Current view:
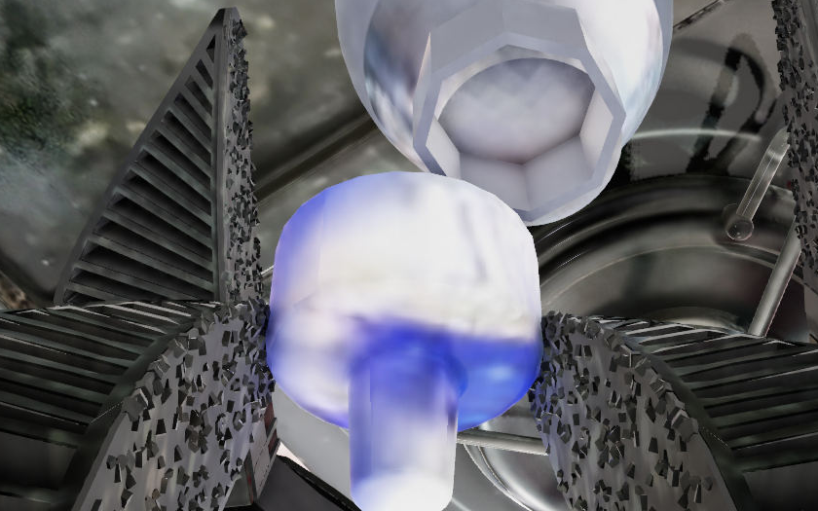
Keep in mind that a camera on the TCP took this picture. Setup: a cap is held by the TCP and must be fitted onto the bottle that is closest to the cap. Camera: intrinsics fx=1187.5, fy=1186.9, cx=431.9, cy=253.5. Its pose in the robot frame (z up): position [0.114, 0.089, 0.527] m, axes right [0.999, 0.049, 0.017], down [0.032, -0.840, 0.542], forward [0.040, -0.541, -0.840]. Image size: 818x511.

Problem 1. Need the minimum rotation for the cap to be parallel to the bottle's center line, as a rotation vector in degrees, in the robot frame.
[-16, 0, 0]
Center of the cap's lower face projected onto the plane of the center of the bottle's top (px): (406, 224)
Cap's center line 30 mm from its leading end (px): (401, 490)

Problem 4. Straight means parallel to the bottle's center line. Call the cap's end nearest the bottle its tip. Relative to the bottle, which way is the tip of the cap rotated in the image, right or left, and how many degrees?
Right, 2 degrees

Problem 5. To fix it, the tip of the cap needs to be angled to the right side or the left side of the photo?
It needs to be angled to the left side.
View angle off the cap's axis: 49 degrees
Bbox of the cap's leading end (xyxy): [276, 167, 537, 339]

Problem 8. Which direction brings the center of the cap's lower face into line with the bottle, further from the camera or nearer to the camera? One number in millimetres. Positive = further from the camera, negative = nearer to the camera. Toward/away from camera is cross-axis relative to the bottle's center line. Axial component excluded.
-11.4

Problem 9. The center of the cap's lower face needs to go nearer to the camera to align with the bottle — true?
Yes

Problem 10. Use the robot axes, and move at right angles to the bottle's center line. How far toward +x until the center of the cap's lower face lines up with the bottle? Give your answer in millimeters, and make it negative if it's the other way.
+12.5

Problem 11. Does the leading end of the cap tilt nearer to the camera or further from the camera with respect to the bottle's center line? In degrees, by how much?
Nearer, 16 degrees

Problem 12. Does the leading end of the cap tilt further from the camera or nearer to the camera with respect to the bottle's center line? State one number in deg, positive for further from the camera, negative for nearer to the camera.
-16
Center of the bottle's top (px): (519, 131)
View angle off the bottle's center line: 27 degrees
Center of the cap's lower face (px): (406, 260)
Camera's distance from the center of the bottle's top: 13.8 cm
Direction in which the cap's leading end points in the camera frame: [0.00, -0.75, 0.66]

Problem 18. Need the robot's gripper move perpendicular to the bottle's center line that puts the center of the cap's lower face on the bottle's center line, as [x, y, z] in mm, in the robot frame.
[12.5, 13.1, 0.0]
